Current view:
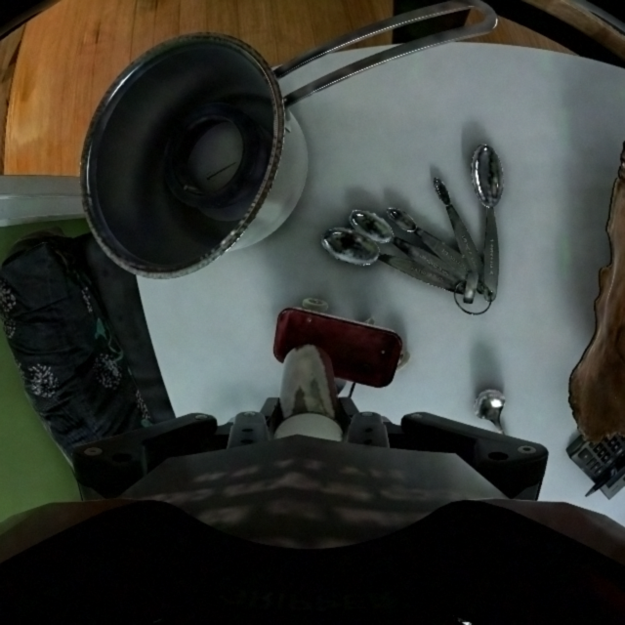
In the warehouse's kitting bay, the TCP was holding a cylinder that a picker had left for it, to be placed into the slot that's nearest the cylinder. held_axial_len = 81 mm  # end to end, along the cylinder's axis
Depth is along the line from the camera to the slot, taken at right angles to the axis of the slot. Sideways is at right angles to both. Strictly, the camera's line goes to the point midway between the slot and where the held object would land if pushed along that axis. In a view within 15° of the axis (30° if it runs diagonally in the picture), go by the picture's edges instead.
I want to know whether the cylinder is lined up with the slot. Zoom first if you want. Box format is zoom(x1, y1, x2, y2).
zoom(180, 260, 430, 510)
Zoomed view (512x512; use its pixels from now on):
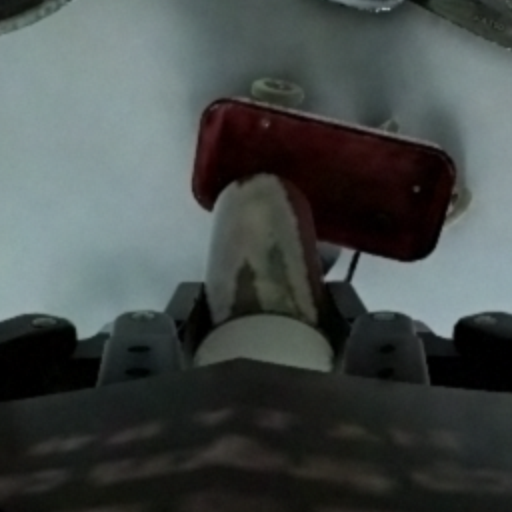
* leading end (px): (262, 219)
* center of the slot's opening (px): (319, 184)
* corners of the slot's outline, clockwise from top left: (207, 99), (457, 159), (425, 263), (192, 204)
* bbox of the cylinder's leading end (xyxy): [212, 173, 311, 262]
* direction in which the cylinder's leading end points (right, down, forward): [-0.02, -0.26, 0.97]
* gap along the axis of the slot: 34.2 mm
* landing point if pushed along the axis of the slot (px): (283, 181)
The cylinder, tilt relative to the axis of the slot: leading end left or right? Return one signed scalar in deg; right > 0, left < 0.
-13
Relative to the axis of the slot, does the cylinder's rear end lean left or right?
right
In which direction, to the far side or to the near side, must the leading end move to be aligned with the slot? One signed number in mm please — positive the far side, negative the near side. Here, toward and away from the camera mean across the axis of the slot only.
-5.3
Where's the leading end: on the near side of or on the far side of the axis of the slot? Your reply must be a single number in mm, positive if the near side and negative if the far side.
-5.3
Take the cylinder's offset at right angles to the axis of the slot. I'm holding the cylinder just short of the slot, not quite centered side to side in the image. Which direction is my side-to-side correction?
Rightward.
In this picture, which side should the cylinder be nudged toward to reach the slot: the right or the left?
It should be nudged toward the right.
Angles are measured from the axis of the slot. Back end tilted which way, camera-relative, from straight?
Toward the camera.
